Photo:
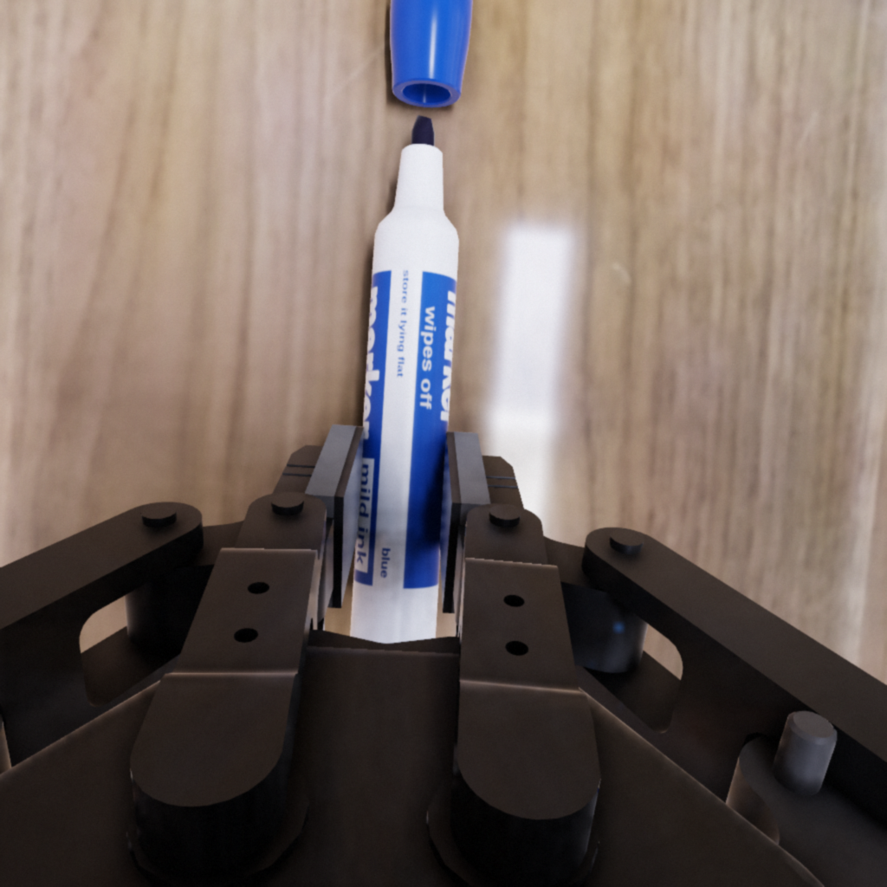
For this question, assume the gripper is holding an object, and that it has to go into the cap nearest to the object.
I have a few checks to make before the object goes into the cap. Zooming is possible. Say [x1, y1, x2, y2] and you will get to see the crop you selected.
[310, 10, 540, 240]
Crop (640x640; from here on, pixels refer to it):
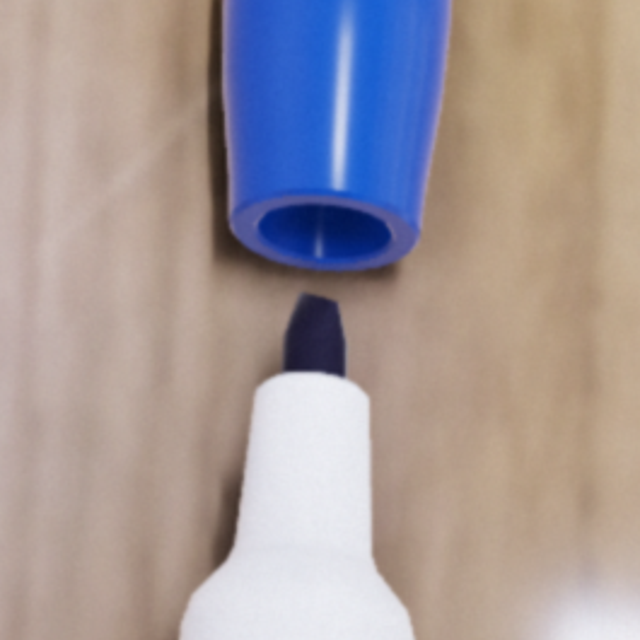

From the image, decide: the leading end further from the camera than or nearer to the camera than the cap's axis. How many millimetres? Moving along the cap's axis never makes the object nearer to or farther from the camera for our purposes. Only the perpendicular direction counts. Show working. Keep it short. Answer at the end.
Leading end at (312, 285), cap at (324, 234)
Gap along the axis ≈ 6.2 mm
Pushed straight in, it lands at (316, 203)
Its miss has a component of 30.6 px nearer to the camera
Scale that way ≈ 5.31 px/mm
Offset = 30.6 / 5.31 = 5.8 mm
So: 5.8 mm nearer

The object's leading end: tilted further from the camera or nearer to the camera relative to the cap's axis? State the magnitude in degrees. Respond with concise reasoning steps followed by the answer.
If it were straight, the object would be seen about 69° from end-on
It's seen about 66° from end-on
Its rear end leans 69 - 66 = 3° nearer to the camera, so its leading end points further from the camera
So: 3° further

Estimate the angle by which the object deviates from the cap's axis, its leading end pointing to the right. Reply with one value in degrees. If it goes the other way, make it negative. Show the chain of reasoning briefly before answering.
Leading end at (312, 285)
20 mm back along its center line: (296, 543)
If it were straight, that would be at (297, 548)
The difference has a component of 1.1 px to the left
At about 12.93 px/mm, that's 1.1 / 12.93 = 0.1 mm
Its rear end leans asin(0.1 / 20) = 0° that way
So: 0

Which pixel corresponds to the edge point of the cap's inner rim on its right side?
(391, 239)

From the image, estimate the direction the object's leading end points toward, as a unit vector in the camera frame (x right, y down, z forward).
[0.06, -1.00, 0.01]

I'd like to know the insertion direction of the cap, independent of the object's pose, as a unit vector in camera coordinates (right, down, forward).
[0.06, -1.00, -0.06]

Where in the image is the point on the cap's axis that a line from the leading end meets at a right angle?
(320, 313)
